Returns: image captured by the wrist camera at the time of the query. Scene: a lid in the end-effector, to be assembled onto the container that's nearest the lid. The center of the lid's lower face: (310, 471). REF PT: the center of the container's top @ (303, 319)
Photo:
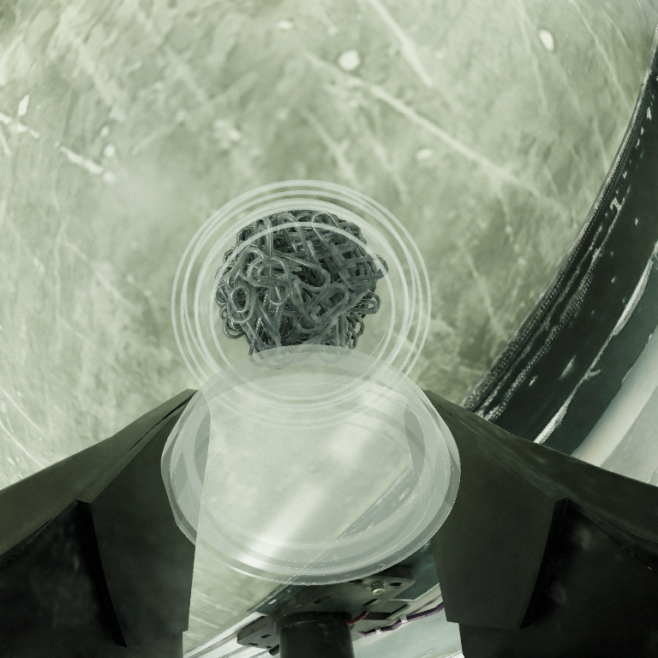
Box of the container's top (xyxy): [194, 205, 411, 413]
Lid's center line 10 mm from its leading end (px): (311, 503)
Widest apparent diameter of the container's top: 218 px
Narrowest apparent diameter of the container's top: 207 px
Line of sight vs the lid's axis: 41°
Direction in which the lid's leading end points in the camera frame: [-0.07, -0.28, 0.96]
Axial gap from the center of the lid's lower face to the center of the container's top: 16 mm
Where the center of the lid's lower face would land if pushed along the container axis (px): (305, 429)
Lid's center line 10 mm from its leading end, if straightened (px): (314, 505)
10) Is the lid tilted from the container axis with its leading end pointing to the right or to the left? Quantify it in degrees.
3° right
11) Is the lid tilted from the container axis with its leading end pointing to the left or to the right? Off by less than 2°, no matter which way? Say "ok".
Right
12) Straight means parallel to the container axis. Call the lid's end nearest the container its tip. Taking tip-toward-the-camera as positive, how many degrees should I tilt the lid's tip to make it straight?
4 degrees
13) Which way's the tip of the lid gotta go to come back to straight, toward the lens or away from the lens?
Toward
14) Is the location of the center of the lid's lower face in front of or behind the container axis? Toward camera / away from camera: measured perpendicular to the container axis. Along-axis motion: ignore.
Behind
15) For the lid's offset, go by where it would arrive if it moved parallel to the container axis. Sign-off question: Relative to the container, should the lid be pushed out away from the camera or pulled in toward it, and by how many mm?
In toward the camera, 29 mm
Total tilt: 5°
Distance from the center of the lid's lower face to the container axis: 29 mm
